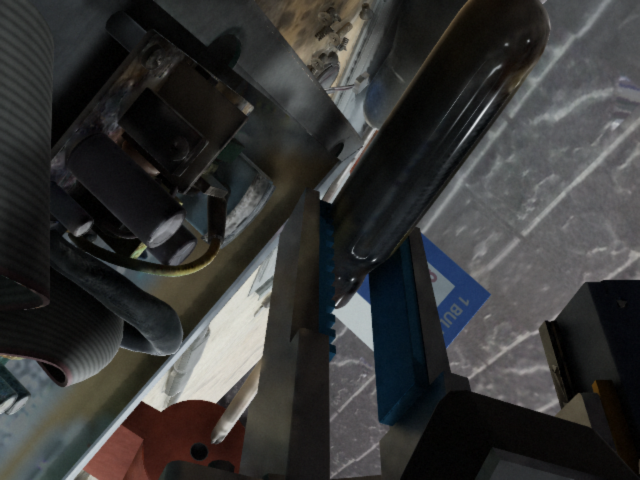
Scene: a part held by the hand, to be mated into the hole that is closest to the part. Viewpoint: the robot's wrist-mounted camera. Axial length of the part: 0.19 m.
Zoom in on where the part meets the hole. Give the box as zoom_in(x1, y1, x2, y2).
zoom_in(150, 370, 250, 470)
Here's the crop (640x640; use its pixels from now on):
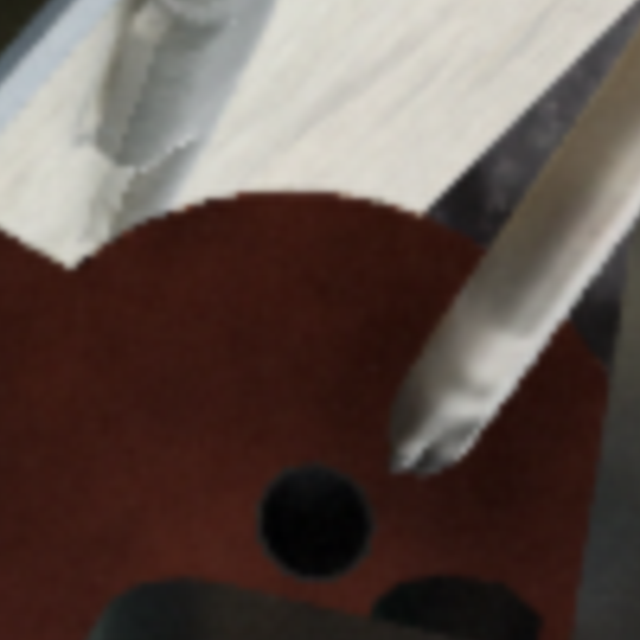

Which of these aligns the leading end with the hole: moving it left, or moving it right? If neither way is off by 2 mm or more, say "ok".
left

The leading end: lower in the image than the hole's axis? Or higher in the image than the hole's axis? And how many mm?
higher, 2.9 mm

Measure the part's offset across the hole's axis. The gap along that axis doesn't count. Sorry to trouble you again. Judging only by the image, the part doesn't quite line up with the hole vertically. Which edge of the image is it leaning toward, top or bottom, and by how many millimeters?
Top, 2.9 mm

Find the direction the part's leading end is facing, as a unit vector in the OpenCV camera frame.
[-0.40, 0.61, 0.68]

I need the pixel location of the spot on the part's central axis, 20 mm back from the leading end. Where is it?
(511, 307)

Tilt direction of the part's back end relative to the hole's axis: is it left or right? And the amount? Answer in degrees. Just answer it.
right, 1.7°

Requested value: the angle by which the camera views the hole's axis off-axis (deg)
24.1°

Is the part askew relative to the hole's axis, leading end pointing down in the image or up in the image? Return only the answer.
down

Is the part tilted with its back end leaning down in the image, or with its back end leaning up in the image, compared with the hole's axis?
up

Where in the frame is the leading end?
(400, 463)

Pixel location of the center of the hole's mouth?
(315, 523)

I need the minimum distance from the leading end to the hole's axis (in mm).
4.9 mm
